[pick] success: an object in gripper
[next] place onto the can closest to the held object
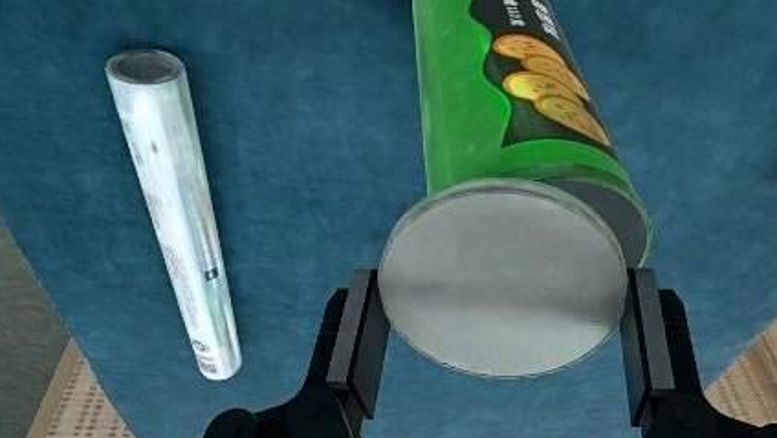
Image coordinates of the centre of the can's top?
(541, 262)

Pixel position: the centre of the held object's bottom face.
(501, 282)

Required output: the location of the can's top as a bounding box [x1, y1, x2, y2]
[431, 175, 651, 326]

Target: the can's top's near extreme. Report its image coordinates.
(527, 180)

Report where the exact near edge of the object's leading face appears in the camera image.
(479, 177)

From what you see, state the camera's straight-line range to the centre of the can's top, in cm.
16.7 cm

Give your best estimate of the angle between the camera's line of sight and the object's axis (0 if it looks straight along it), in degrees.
40.4

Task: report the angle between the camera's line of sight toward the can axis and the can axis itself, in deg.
50.3

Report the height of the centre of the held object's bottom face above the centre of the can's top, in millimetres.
9

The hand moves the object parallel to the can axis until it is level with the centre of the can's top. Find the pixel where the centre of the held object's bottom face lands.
(497, 259)

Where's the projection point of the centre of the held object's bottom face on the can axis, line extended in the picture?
(547, 285)

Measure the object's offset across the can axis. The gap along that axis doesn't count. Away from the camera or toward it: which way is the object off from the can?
toward

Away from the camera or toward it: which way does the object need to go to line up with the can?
away

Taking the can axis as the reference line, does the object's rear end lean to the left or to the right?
Left

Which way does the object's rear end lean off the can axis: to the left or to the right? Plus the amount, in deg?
8.4° left

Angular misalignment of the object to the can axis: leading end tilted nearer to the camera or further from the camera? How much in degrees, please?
12.5° further

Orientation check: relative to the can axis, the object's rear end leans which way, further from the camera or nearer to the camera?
Nearer

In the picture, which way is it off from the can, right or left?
left

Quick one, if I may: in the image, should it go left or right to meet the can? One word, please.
right

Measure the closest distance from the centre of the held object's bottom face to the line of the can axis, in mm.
14
